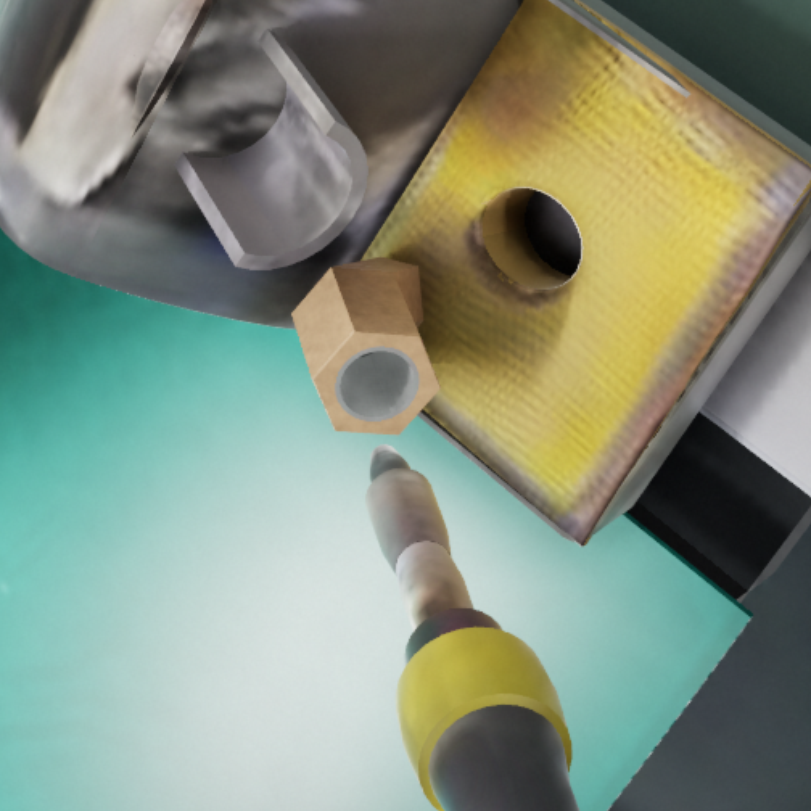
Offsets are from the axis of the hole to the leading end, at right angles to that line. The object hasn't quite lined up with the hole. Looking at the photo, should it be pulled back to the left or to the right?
It should be pulled back to the right.
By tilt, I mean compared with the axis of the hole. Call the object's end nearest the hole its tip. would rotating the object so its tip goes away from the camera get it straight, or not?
no
